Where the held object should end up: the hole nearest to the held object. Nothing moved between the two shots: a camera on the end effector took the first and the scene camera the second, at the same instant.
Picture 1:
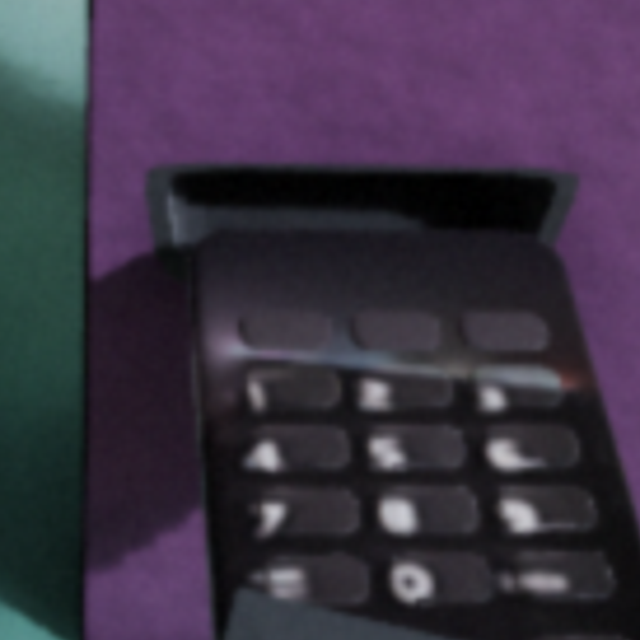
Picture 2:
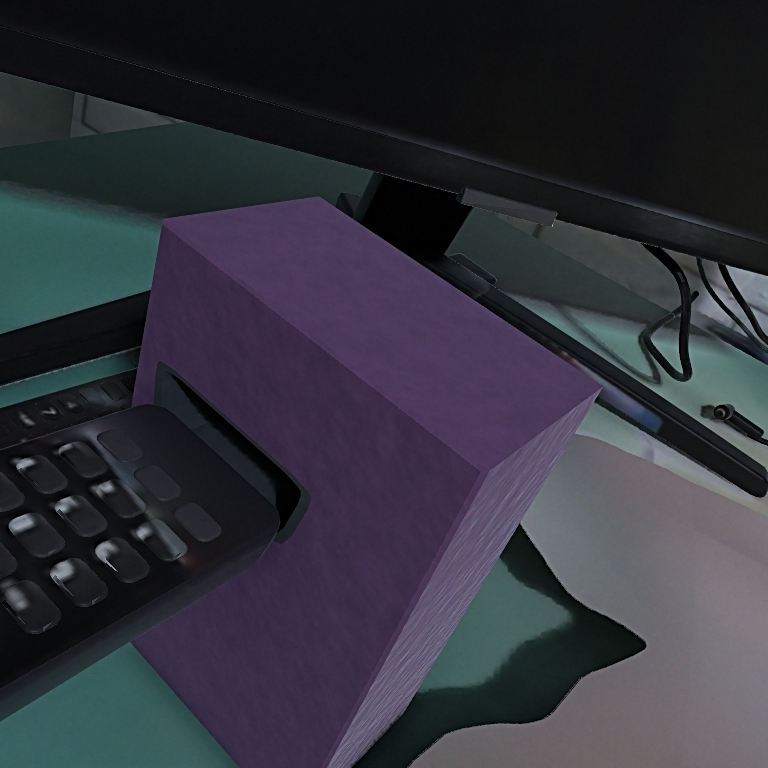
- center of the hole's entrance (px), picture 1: (358, 227)
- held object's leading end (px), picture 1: (367, 273)
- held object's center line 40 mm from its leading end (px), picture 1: (410, 521)
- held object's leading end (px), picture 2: (213, 480)
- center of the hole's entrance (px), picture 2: (222, 454)
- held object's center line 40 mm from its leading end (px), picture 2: (57, 551)
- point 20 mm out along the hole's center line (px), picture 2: (150, 488)
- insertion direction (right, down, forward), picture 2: [0.60, -0.28, 0.75]
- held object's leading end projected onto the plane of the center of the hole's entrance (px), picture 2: (221, 476)
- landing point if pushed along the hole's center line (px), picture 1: (366, 260)

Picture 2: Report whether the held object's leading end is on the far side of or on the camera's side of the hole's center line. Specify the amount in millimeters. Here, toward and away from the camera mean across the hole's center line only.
far side, 3.9 mm

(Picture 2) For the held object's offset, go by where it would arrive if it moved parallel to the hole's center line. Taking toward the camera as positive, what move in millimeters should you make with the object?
3.9 mm

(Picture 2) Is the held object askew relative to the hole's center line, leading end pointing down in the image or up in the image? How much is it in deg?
down, 1.3°

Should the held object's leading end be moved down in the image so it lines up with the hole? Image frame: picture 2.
no

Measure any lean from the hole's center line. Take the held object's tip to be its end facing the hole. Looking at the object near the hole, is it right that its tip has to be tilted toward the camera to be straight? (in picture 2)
Yes
